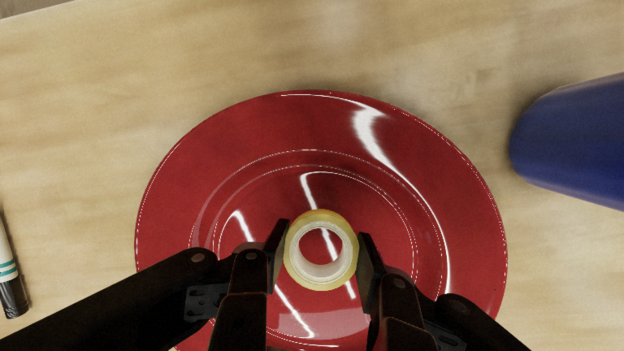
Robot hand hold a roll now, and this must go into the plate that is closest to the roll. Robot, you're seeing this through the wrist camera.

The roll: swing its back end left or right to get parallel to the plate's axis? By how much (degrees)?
left, 1°

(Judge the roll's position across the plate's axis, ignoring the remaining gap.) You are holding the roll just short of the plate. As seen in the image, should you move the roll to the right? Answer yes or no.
No

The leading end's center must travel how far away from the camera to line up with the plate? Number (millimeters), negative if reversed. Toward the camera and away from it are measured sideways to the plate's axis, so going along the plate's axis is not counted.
+36

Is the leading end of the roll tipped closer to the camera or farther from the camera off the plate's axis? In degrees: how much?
farther, 11°

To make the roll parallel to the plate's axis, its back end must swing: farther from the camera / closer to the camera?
farther
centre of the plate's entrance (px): x=309, y=279
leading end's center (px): x=320, y=243
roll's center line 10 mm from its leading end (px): x=320, y=249
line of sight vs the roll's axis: 21°
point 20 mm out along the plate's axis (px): x=307, y=302
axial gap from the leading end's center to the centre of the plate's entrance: 9 mm
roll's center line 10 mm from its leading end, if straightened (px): x=320, y=252
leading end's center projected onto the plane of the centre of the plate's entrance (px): x=320, y=236
